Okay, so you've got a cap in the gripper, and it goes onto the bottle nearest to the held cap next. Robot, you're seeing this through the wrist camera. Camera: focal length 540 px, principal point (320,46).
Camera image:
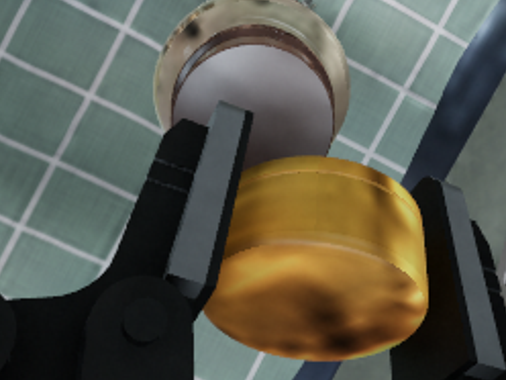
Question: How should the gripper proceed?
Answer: Tilt the cap's rear end 12 deg to the right and 30 deg nearer to the camera, pivoting on its leading end. Move the cap 9.8 mm to the left and 17.8 mm nearer to the camera. Then push it straight on.

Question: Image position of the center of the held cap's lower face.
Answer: (316,225)

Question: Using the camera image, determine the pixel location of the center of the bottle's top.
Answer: (253,124)

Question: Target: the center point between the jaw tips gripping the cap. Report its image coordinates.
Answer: (323,193)

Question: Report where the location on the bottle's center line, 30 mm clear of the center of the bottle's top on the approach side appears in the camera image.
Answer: (251,173)

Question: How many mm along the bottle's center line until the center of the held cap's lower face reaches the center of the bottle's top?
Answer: Unclear when looking along the axis: about 3 to 16 mm. A look from the side would settle it.

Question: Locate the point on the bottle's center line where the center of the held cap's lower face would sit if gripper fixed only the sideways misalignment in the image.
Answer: (253,143)

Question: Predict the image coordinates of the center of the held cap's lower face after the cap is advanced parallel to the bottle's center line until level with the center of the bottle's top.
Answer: (310,198)
